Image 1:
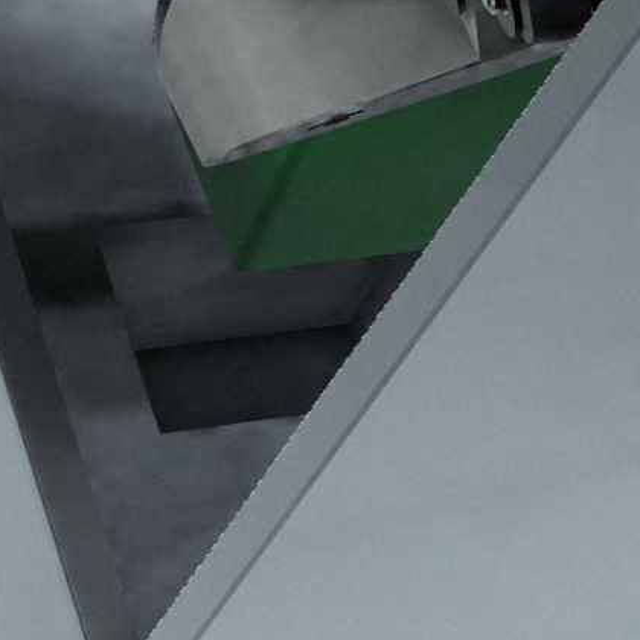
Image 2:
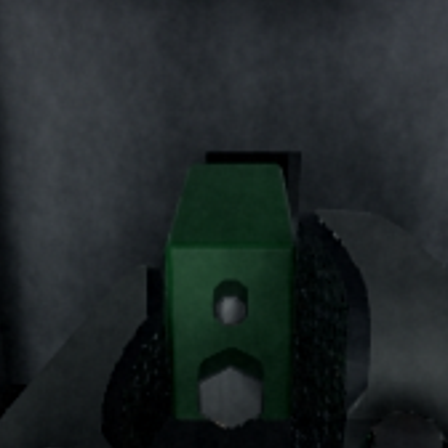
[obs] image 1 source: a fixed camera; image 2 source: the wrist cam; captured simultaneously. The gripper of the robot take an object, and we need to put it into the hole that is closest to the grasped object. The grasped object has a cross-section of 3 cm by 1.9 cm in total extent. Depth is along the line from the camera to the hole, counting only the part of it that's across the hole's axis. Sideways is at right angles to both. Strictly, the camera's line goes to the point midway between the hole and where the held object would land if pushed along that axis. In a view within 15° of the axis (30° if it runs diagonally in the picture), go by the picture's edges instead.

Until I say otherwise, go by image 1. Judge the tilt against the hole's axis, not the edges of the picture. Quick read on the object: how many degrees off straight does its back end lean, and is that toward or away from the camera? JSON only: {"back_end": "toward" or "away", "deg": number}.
{"back_end": "away", "deg": 3.3}
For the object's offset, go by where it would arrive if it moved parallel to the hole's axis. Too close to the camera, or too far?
Too far.
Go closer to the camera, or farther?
Closer.
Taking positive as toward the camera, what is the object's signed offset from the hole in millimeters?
-5.1 mm
